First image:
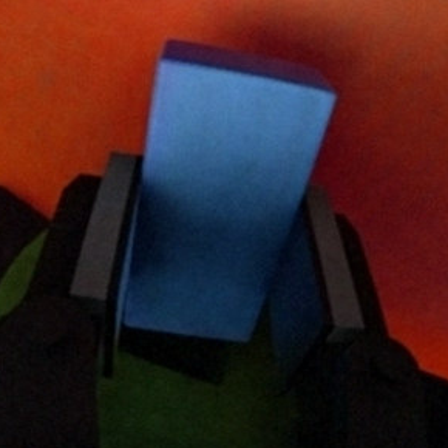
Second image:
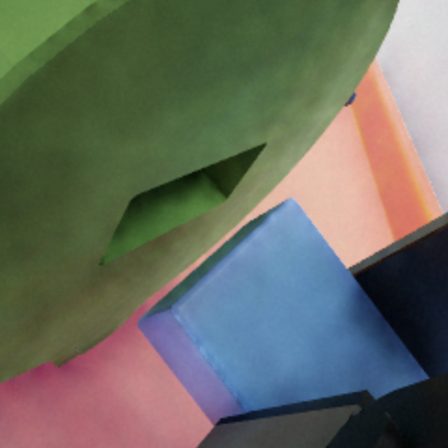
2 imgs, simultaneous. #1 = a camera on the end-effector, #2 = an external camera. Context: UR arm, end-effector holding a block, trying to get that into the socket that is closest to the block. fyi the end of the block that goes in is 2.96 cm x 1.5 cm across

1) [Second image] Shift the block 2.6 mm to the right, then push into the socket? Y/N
No. Tilt the block's tail end 4.0 degrees to the right and 14.8 degrees nearer to the camera, pivoting on its leading end. Turn it 10.9 degrees clockwise, as seen from its tail end. Then make that move, and guide it straight in.
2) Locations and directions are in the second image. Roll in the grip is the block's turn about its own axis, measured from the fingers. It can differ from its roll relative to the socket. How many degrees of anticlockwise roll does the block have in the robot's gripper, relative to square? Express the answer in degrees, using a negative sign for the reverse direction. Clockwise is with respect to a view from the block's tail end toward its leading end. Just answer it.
-1.8
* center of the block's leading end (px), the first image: (187, 313)
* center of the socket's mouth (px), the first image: (170, 336)
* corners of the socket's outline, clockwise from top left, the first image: (124, 288), (236, 330), (221, 387), (100, 342)
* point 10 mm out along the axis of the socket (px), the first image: (179, 318)
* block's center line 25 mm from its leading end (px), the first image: (206, 229)
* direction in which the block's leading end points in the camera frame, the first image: [-0.20, 0.78, 0.59]
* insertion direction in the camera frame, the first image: [-0.27, 0.59, 0.76]
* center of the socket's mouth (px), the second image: (189, 199)
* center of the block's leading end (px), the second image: (216, 255)
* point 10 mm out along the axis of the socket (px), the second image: (230, 245)
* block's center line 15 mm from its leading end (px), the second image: (273, 330)
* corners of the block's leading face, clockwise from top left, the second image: (129, 323), (247, 222), (295, 192), (169, 305)
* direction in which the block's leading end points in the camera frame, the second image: [-0.60, -0.80, -0.02]
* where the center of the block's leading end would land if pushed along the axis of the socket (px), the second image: (177, 211)
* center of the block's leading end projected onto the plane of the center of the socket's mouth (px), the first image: (178, 331)
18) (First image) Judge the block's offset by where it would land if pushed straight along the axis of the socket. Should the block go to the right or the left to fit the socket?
It should go to the left.
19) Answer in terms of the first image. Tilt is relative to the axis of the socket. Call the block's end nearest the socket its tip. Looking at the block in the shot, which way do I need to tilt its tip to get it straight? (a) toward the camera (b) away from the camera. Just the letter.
b
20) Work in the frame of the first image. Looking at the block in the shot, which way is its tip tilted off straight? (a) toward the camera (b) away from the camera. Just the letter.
a
